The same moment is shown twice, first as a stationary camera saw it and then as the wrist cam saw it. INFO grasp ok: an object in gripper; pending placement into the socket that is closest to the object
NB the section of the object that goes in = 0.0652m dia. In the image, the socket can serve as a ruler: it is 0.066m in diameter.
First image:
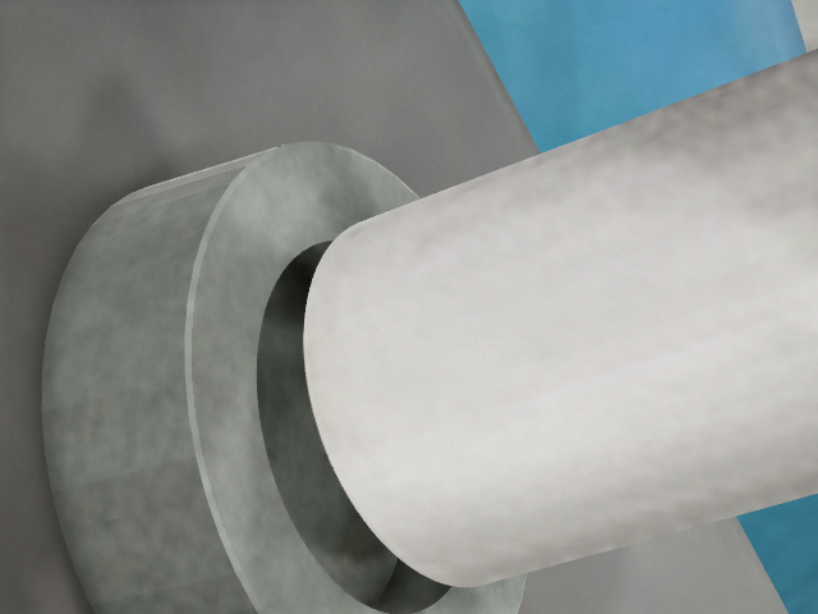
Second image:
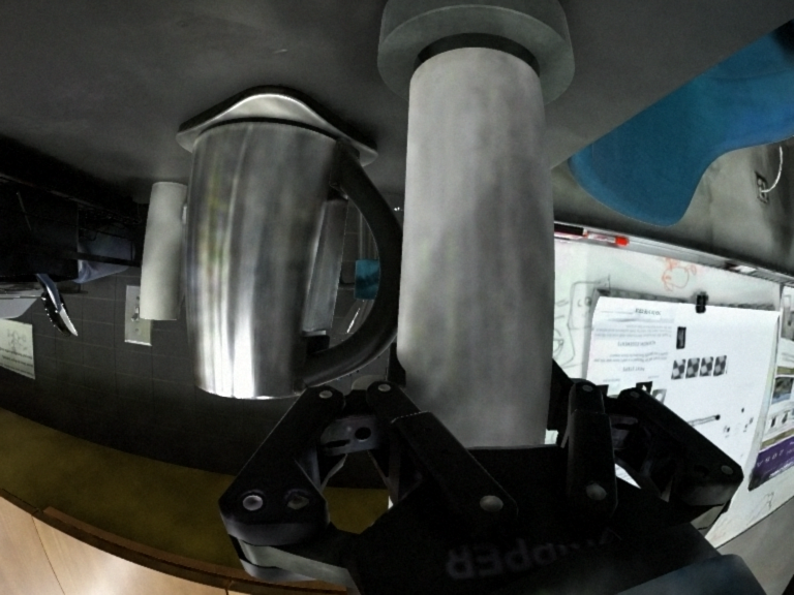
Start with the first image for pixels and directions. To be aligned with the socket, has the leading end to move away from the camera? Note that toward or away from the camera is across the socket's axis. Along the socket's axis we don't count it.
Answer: Yes
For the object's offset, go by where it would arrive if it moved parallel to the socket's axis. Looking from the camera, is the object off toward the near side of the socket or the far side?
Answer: Near side
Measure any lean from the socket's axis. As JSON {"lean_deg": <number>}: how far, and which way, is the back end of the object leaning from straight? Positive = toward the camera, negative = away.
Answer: {"lean_deg": 2}
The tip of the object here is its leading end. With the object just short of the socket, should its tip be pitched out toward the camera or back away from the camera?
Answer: Out toward the camera
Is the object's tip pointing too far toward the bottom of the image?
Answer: Yes
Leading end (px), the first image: (424, 402)
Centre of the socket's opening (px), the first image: (373, 426)
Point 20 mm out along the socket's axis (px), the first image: (468, 403)
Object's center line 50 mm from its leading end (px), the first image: (666, 320)
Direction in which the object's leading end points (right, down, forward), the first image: [-0.78, 0.28, 0.56]
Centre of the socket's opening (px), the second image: (476, 72)
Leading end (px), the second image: (475, 89)
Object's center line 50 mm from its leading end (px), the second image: (478, 178)
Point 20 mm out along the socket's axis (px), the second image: (476, 104)
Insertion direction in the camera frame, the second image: [0.06, -1.00, 0.00]
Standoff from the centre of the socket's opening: 13.3 mm
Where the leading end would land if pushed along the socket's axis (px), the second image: (474, 69)
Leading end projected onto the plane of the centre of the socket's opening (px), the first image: (361, 417)
